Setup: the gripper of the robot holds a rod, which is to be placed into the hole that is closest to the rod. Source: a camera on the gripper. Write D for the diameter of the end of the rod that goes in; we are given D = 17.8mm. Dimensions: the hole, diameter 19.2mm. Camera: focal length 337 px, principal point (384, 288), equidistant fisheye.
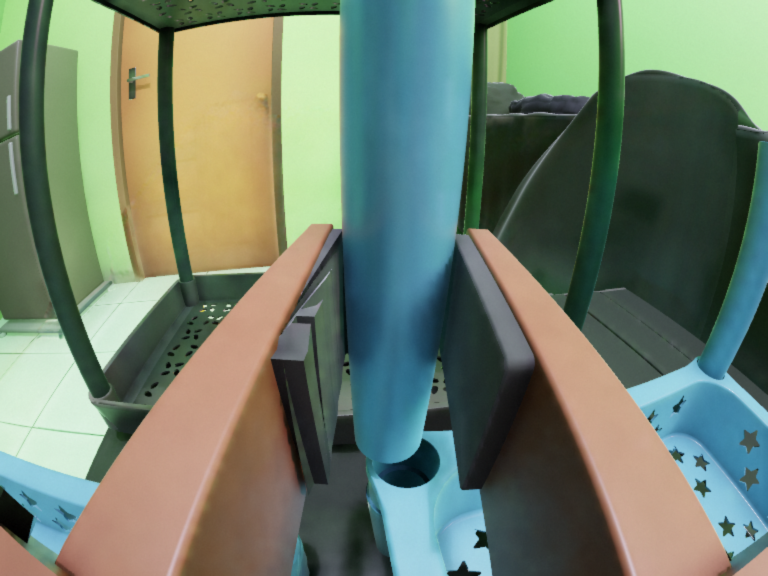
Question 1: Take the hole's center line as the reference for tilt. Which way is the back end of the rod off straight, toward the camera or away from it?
Toward the camera, by 2°.

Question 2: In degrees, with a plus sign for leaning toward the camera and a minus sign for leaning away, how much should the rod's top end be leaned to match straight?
-2°

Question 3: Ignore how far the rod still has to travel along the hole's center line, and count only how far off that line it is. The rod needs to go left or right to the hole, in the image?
Right
